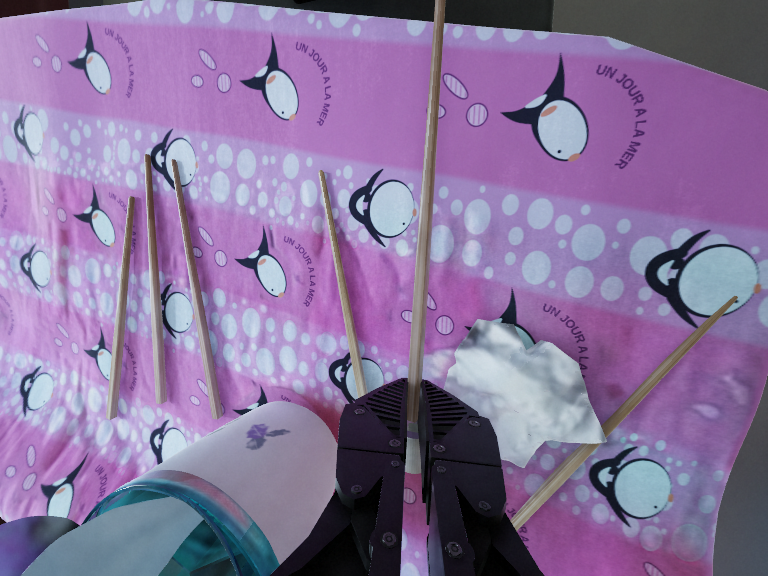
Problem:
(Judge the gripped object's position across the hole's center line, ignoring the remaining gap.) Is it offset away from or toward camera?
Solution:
Away
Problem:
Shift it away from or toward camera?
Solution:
Toward
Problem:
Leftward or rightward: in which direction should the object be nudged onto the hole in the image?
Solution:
Rightward
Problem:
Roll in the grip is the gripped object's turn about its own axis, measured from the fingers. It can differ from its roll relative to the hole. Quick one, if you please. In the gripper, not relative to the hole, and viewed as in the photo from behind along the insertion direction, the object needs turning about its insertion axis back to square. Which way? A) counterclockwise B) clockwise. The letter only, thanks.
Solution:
A
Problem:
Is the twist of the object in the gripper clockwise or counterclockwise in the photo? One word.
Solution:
clockwise
